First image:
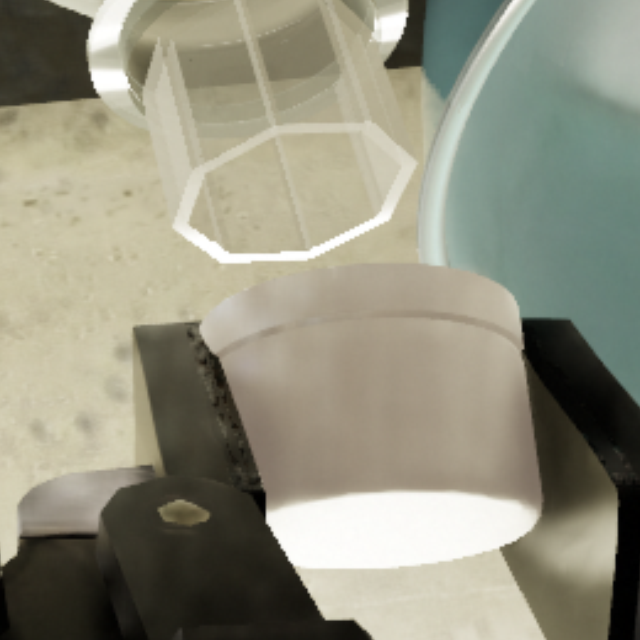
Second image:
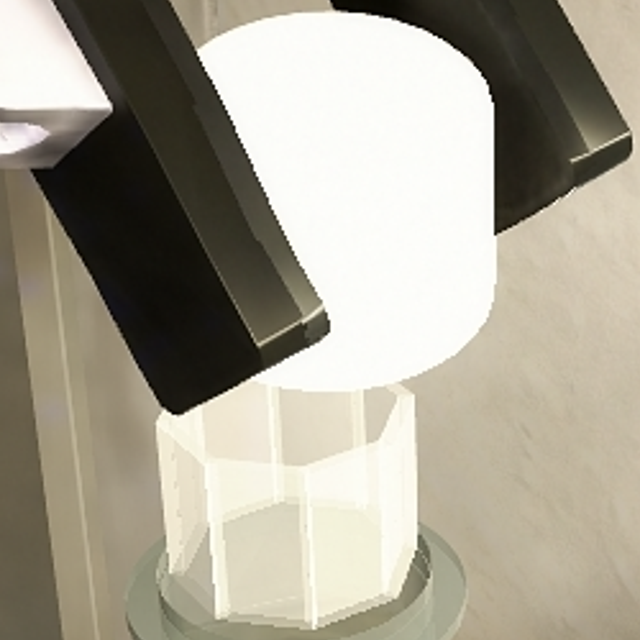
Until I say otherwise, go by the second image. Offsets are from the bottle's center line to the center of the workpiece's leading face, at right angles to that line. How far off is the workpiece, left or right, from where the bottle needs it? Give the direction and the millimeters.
4.6 mm right
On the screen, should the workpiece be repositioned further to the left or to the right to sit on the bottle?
It should be repositioned further to the left.
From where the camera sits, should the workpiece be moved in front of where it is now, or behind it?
behind
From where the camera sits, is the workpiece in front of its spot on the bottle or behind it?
in front
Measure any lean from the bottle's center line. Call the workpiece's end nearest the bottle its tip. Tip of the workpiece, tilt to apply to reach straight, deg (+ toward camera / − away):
12°
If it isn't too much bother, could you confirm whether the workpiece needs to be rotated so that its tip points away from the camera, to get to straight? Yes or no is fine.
No
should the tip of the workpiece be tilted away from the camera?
no
